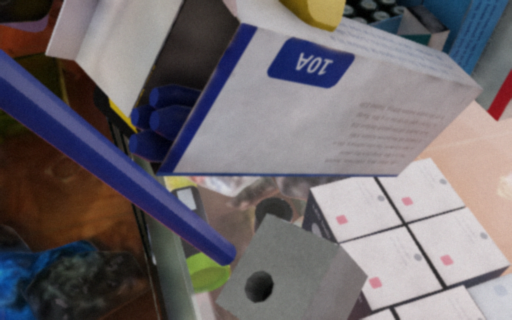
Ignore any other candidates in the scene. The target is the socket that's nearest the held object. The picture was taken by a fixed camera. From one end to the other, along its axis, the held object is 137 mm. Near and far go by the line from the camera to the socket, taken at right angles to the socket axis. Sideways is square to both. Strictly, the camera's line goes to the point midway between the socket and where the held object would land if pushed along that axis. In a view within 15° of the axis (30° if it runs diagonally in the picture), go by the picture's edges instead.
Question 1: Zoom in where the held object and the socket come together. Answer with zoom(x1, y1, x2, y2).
zoom(150, 150, 310, 310)
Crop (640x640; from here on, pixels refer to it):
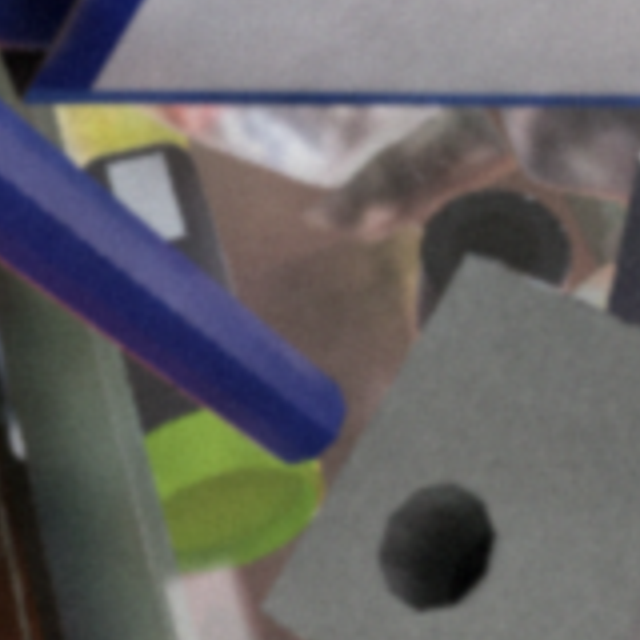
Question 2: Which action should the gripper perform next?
Tilt the held object's rear end 3 deg toward the bottom of the picture and 6 deg to the near side, pivoting on its leading end. Move the held object 3 mm toward the bottom of the picture and 7 mm to the near side. Then guide it straight in.
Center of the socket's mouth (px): (436, 546)
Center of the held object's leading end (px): (305, 420)
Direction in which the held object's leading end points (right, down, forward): [0.49, 0.55, 0.67]
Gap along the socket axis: 17 mm
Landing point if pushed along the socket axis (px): (396, 481)
